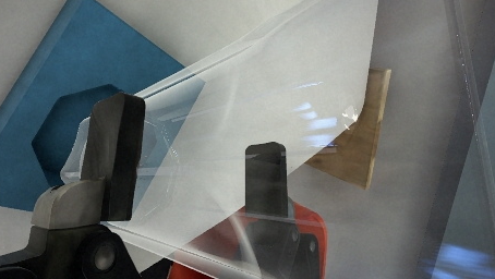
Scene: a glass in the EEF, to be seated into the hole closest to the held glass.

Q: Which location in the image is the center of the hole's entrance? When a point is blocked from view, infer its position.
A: (102, 142)
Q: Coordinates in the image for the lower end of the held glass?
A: (129, 167)
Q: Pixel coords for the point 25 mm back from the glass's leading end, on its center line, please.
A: (156, 165)
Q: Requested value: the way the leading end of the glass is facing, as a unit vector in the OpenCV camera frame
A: [-0.76, 0.14, 0.64]
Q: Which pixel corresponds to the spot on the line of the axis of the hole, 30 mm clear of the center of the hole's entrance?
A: (119, 158)
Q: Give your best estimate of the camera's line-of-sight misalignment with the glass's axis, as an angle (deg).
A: 30
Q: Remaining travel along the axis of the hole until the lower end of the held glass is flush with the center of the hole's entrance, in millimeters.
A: 45.2 mm
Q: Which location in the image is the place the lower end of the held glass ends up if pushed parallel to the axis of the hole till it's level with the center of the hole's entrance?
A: (102, 142)
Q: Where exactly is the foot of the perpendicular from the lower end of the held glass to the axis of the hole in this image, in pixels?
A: (129, 168)
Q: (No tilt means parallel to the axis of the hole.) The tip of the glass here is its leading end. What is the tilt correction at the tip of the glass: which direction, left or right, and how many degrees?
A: Right, 13°
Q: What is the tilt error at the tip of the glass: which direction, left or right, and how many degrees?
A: Left, 13°
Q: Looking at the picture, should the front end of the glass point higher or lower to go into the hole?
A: higher
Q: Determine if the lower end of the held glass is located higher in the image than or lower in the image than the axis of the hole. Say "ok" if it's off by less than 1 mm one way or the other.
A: ok
